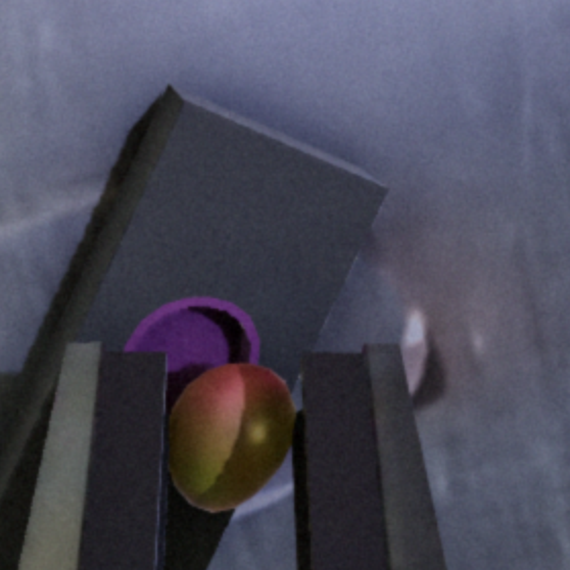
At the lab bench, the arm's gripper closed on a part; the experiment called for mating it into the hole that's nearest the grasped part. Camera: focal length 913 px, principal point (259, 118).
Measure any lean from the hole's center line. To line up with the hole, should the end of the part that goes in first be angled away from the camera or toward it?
toward
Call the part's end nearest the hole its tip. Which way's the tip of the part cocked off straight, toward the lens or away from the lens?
Away
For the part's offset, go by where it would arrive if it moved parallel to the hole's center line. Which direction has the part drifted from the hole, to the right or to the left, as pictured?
It has drifted to the right.
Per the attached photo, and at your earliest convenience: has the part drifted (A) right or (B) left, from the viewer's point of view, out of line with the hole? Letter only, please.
A
